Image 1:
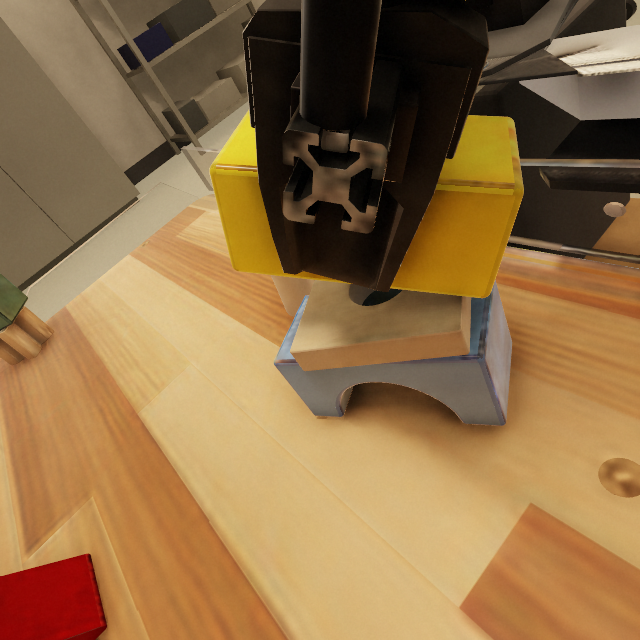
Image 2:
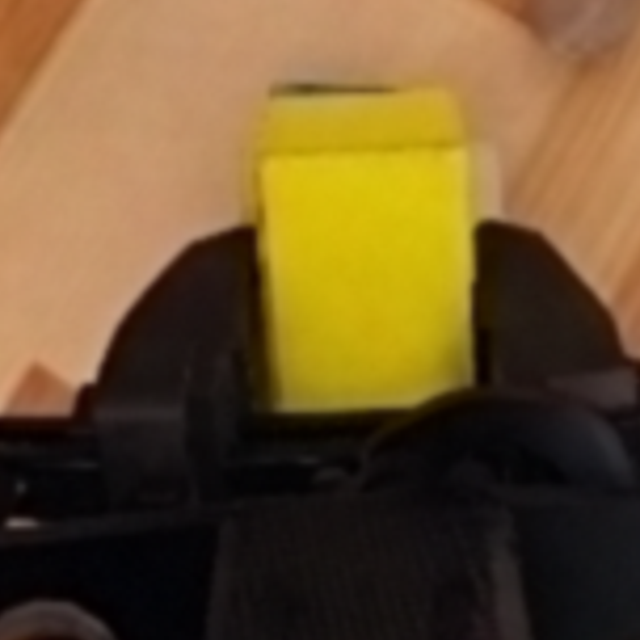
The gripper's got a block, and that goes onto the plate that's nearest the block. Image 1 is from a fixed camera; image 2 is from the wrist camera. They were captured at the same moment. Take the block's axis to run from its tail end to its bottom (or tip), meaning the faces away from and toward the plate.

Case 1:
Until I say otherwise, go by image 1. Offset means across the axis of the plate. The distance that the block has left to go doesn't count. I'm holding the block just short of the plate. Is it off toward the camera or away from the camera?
It's off toward the camera.

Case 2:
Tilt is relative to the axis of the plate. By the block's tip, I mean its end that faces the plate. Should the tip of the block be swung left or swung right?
It should be swung right.

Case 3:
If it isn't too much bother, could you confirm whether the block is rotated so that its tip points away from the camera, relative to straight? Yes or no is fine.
Yes

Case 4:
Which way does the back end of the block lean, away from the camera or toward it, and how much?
Toward the camera, 12 degrees.
